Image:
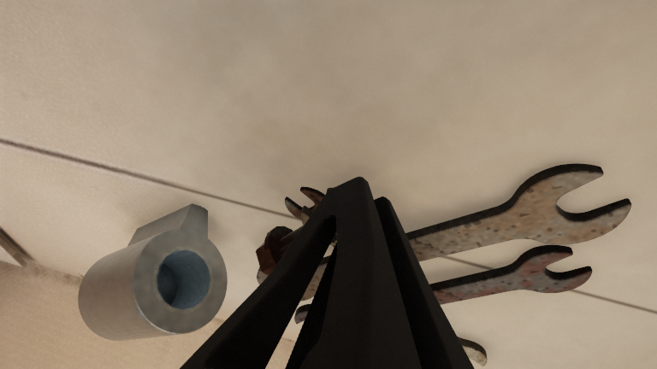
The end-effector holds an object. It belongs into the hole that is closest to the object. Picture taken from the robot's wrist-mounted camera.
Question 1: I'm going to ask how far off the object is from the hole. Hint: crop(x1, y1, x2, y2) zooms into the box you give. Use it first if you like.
crop(150, 160, 340, 350)
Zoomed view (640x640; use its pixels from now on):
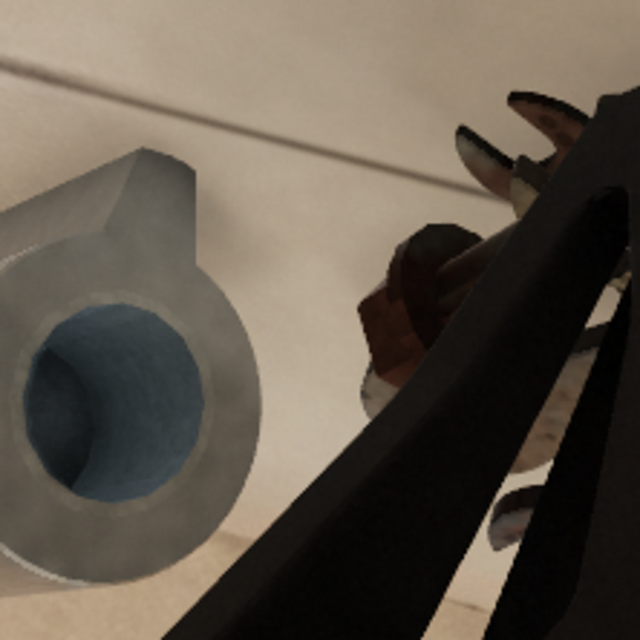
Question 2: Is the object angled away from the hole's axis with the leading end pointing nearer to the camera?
yes
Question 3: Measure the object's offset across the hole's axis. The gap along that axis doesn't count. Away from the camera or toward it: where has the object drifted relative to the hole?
Away from it
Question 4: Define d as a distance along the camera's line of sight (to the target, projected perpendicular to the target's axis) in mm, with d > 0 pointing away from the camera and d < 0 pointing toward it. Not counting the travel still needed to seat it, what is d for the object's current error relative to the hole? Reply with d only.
11.9
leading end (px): (411, 339)
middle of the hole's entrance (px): (118, 400)
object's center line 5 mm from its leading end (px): (443, 321)
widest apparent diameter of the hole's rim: 201 px
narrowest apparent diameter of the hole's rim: 180 px
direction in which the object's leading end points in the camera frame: [-0.73, 0.48, 0.48]
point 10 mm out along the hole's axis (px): (167, 388)
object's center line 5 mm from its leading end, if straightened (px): (444, 331)
